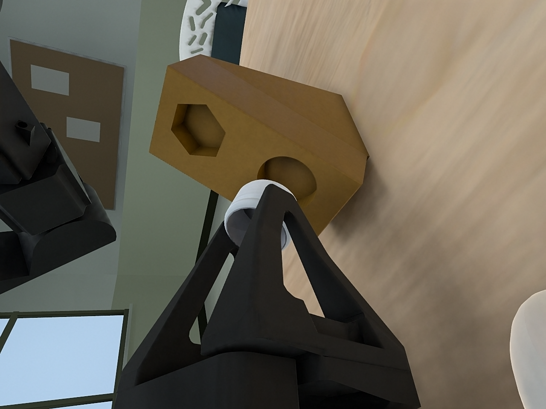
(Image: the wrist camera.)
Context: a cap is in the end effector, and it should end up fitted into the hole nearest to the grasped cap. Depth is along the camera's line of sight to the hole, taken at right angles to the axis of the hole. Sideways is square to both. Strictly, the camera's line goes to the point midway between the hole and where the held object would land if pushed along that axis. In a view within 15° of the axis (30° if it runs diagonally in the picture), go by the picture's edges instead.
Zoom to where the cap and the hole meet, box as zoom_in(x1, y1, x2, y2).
zoom_in(230, 140, 370, 280)
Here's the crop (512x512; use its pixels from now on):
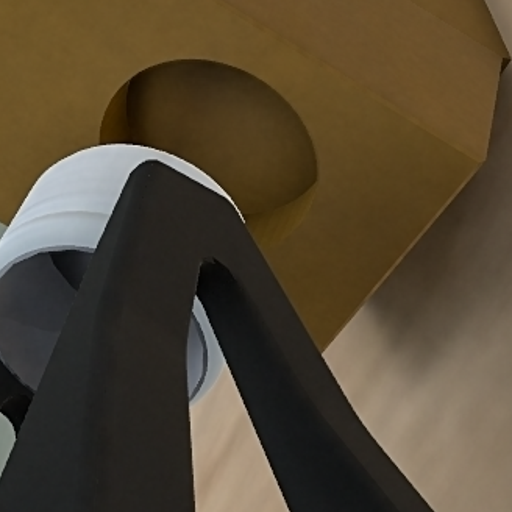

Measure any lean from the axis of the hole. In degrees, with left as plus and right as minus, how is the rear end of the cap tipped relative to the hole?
-3.2°

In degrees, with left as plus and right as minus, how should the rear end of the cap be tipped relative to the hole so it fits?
+3.2°

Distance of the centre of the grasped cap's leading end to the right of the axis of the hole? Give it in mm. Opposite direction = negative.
-2.8

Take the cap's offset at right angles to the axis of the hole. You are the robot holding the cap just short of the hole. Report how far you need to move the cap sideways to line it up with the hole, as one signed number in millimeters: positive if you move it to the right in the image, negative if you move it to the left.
+2.8 mm
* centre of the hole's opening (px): [205, 162]
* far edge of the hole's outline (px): [161, 239]
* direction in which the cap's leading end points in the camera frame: [0.26, -0.58, 0.77]
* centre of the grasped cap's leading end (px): [141, 237]
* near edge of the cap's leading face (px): [187, 155]
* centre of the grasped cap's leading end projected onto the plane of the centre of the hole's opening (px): [190, 153]
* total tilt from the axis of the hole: 3.3°
